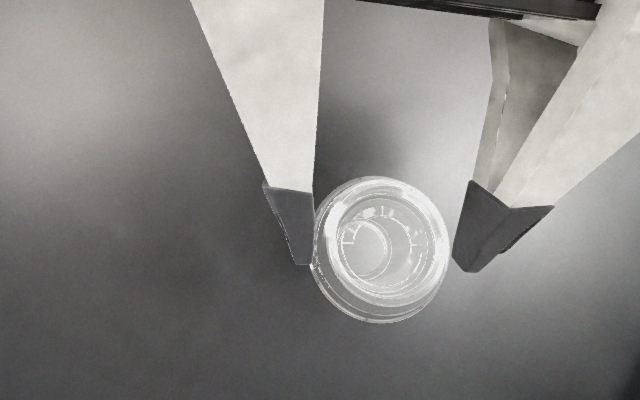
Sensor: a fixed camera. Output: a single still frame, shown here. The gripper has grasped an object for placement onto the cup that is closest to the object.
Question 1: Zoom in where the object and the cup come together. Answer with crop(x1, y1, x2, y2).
crop(250, 120, 520, 390)
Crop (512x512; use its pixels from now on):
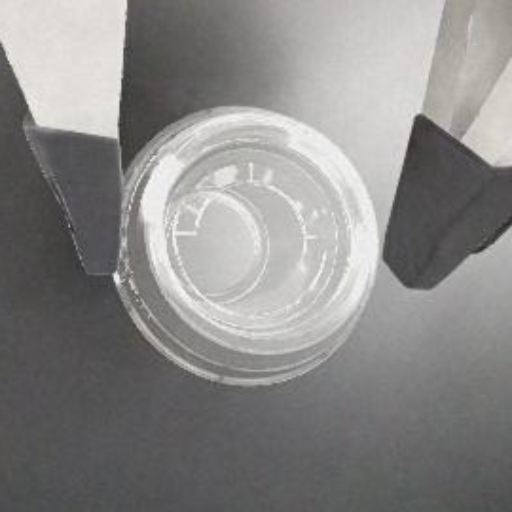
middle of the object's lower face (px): (244, 241)
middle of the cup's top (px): (265, 229)
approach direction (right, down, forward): [-0.19, 0.20, 0.96]
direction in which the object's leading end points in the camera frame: [-0.13, 0.22, 0.97]
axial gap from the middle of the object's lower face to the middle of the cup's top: 3.7 mm
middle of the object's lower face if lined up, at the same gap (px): (273, 226)
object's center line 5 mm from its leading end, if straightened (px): (253, 238)
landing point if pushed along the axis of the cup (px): (237, 242)
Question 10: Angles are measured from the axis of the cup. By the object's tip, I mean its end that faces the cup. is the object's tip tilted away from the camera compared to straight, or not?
yes
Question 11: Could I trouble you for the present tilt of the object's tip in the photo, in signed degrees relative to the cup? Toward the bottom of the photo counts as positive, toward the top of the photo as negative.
+2°
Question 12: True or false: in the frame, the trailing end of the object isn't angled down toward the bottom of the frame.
True
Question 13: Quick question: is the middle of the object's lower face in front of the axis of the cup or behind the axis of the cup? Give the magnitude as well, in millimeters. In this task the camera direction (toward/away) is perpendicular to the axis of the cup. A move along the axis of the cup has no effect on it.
5.9 mm in front
